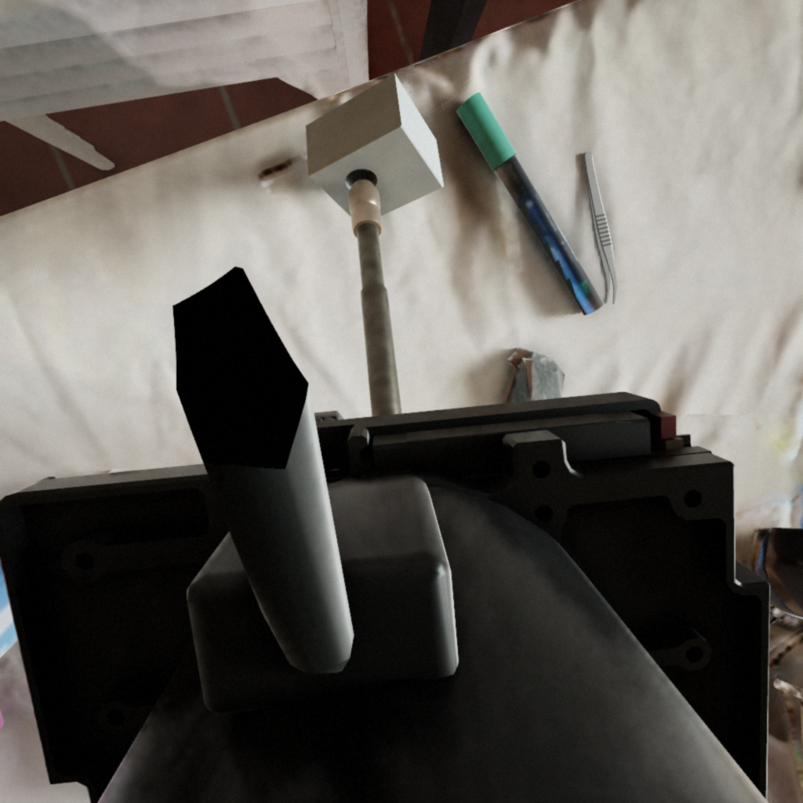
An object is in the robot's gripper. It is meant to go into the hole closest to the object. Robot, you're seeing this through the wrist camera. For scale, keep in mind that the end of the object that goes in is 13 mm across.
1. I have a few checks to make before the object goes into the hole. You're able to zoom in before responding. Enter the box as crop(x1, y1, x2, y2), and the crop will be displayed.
crop(280, 140, 440, 300)
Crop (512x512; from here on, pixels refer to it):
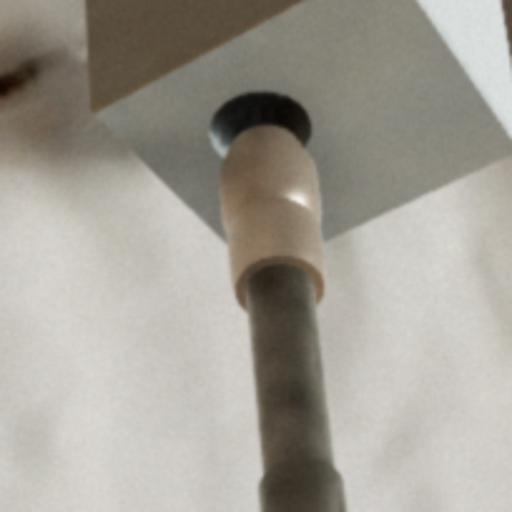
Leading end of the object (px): (264, 149)
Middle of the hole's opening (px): (260, 130)
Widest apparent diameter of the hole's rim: 102 px
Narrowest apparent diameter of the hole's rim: 76 px
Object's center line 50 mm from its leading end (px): (295, 437)
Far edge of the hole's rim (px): (264, 168)
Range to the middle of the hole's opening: 24.7 cm
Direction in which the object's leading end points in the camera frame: [-0.11, -0.89, 0.45]
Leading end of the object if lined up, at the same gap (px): (262, 148)
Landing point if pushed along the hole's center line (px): (263, 132)

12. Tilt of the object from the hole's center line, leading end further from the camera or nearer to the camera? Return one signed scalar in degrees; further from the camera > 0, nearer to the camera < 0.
7

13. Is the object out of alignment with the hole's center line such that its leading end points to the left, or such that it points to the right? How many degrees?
0°
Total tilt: 7°
